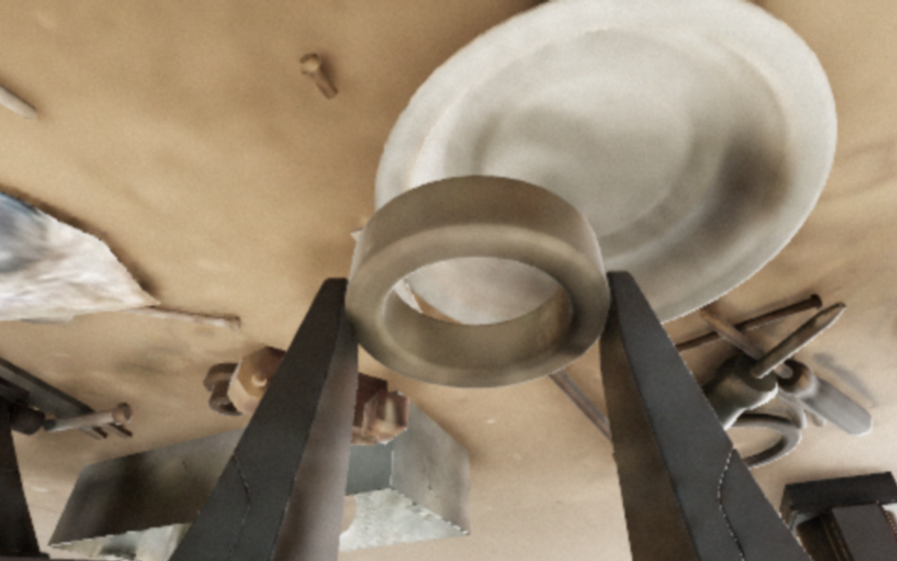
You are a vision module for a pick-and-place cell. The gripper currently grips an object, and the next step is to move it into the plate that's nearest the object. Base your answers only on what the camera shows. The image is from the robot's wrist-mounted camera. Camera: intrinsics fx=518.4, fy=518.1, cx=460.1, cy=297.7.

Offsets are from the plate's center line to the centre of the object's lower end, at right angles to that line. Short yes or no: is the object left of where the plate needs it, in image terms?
Yes

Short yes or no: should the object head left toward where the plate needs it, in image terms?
No

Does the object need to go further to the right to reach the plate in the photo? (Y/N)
Y

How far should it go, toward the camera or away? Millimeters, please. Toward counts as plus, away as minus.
-13.7 mm

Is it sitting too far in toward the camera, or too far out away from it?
Too far in toward the camera
